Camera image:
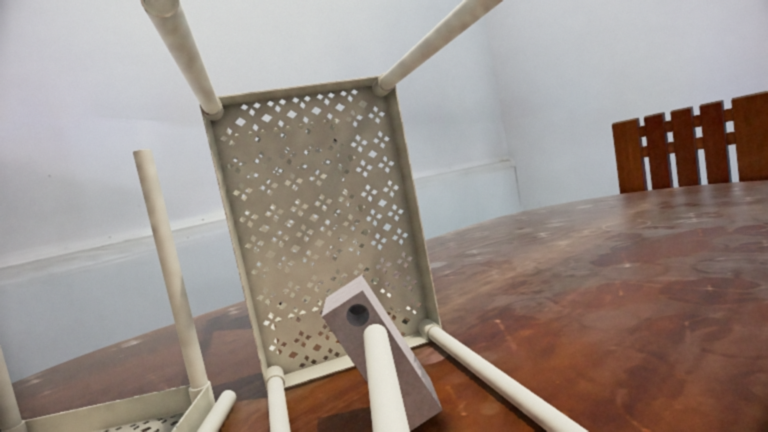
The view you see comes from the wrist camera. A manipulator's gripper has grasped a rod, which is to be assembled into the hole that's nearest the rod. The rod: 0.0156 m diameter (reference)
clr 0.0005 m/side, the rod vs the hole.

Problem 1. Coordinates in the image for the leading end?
(375, 335)
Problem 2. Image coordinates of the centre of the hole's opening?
(357, 315)
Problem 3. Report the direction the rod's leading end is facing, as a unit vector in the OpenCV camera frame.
[-0.09, -0.16, 0.98]
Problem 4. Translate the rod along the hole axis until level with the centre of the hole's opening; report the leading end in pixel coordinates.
(373, 318)
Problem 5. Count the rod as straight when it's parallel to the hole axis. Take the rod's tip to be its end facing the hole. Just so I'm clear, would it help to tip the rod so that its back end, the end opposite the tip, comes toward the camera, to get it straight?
Yes
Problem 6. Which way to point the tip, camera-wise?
Away from the camera.
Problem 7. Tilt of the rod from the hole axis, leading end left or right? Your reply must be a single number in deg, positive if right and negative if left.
-1
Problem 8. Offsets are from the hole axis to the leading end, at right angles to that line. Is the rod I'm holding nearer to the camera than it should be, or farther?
It's farther than it should be.
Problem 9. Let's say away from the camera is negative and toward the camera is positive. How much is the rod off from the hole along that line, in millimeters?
-3.5 mm
